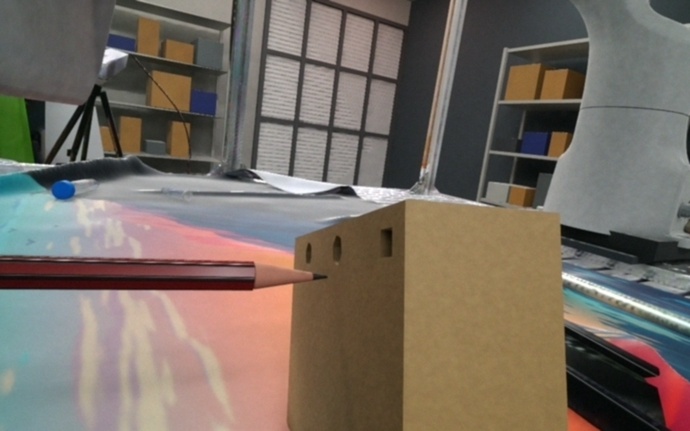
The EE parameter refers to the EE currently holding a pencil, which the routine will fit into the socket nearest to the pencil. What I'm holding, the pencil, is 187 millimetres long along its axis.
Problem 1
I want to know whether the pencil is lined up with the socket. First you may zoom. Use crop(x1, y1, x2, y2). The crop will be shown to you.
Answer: crop(220, 170, 370, 320)
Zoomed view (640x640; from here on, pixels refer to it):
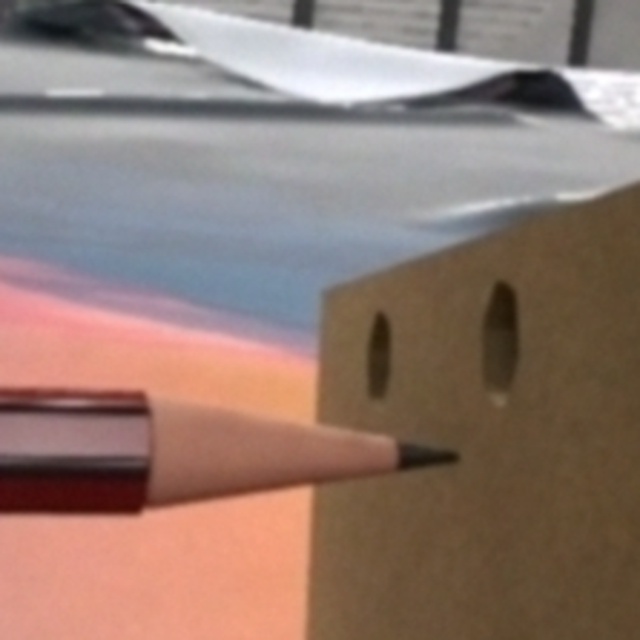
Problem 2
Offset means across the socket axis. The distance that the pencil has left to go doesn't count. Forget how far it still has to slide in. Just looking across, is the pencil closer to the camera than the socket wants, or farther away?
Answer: farther away
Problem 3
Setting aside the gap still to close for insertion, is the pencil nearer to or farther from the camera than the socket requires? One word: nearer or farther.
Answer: farther
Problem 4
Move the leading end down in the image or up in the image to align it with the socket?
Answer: up
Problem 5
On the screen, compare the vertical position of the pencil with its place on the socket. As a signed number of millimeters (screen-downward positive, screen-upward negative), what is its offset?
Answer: +7.1 mm
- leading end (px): [459, 457]
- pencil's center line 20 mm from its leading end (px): [125, 452]
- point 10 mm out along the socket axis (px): [338, 334]
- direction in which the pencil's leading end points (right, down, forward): [0.95, 0.06, 0.31]
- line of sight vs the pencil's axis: 74°
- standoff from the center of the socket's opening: 1.7 mm
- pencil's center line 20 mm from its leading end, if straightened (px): [125, 447]
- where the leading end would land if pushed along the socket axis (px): [486, 457]
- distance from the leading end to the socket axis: 7.3 mm
